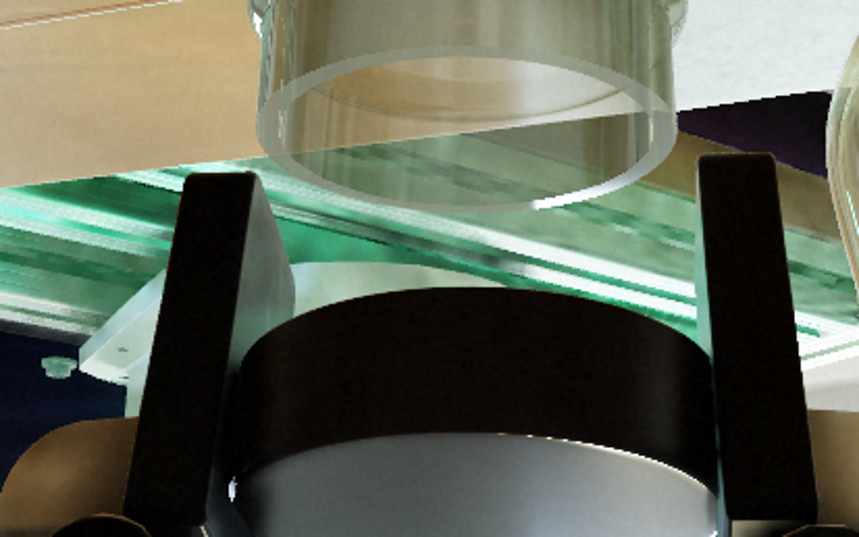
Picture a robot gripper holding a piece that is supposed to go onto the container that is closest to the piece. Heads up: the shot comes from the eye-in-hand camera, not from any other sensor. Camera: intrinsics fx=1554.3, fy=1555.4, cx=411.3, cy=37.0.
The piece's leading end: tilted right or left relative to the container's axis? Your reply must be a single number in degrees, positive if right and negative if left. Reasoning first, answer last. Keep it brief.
Leading end at (478, 388)
10 mm back along its center line: (477, 495)
If it were straight, that would be at (477, 499)
The difference has a component of 0.9 px left
At about 11.24 px/mm, that's 0.9 / 11.24 = 0.1 mm
Its back end leans asin(0.1 / 10) = 1° that way, so its leading end points right
Answer: 1
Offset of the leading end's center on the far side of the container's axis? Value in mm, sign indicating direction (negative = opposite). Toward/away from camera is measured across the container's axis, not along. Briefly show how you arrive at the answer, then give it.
Leading end at (478, 388), container at (465, 139)
Gap along the axis ≈ 20.2 mm
Pushed straight on, it lands at (478, 184)
Its miss has a component of 44.8 px to the far side
Scale that way ≈ 4.01 px/mm
Offset = 44.8 / 4.01 = 11.2 mm
Answer: 11.2
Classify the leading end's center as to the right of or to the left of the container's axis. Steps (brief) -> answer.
Leading end at (478, 388), container at (465, 139)
Gap along the axis ≈ 20.2 mm
Pushed straight on, it lands at (478, 184)
Its miss has a component of 13.8 px right
Scale that way ≈ 10.54 px/mm
Offset = 13.8 / 10.54 = 1.3 mm
Answer: right
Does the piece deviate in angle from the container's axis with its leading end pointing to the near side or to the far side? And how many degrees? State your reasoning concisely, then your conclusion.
Leading end at (478, 388)
10 mm back along its center line: (477, 495)
If it were straight, that would be at (477, 499)
The difference has a component of 2.8 px to the near side
At about 2.12 px/mm, that's 2.8 / 2.12 = 1.3 mm
Its back end leans asin(1.3 / 10) = 7° that way, so its leading end points to the far side
Answer: far side, 7 degrees
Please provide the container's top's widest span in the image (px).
419 px
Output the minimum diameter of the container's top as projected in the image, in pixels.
164 px
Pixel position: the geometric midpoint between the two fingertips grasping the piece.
(483, 207)
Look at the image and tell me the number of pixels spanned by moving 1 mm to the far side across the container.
4.3
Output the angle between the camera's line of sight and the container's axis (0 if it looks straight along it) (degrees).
67 degrees
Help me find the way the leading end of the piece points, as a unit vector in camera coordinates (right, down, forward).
[0.03, -0.82, 0.57]
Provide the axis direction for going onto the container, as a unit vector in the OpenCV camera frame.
[0.02, -0.89, 0.45]
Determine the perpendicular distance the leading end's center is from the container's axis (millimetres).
11.3 mm
